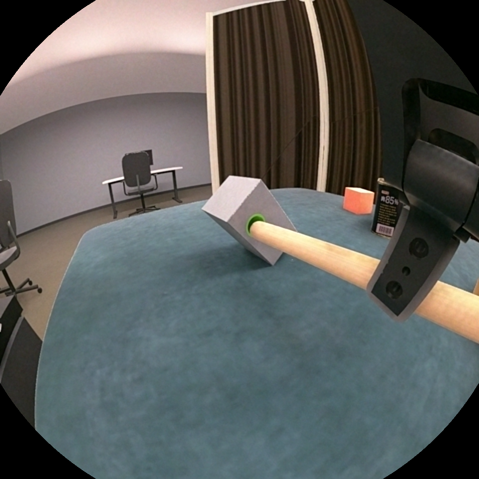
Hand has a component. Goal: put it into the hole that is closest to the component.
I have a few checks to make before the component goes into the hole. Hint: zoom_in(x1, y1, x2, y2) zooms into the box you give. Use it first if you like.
zoom_in(220, 190, 320, 290)
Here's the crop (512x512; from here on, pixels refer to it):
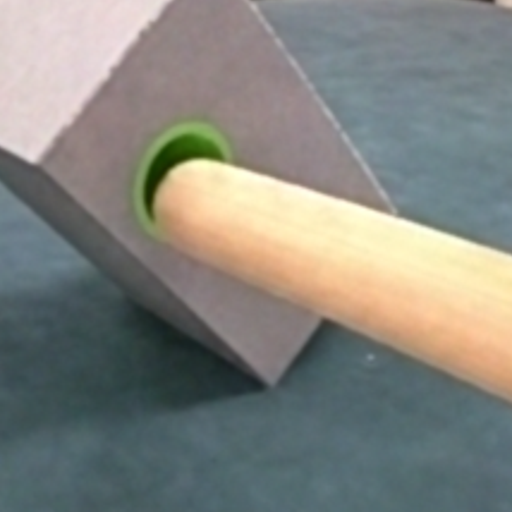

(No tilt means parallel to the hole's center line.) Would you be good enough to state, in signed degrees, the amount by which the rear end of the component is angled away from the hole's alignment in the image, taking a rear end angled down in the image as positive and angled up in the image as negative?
-3°

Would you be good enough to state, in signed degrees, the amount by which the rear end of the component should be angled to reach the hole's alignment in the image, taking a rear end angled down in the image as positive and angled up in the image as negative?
+3°

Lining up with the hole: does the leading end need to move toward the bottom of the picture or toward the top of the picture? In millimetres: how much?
Up, 3 mm

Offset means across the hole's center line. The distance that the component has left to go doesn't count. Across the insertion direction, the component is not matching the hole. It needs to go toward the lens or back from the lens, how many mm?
Back from the lens, 4 mm.

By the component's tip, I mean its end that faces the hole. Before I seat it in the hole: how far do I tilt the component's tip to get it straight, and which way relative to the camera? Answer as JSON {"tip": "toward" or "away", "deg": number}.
{"tip": "toward", "deg": 10}

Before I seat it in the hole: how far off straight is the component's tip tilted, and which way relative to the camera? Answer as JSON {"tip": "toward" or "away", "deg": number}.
{"tip": "away", "deg": 10}

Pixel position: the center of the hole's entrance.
(185,183)

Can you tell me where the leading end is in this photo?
(186,202)

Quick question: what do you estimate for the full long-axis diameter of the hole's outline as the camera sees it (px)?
104 px

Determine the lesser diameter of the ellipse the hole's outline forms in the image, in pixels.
78 px

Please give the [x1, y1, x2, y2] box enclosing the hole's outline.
[143, 132, 225, 233]

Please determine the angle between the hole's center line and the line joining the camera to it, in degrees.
42°

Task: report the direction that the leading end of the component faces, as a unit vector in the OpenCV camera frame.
[-0.43, -0.22, 0.87]

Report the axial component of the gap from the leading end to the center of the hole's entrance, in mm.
7 mm

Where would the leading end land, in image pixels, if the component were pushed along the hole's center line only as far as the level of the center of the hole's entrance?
(162,191)

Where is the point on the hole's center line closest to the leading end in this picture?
(210,194)

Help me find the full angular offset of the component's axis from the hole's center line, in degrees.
10°
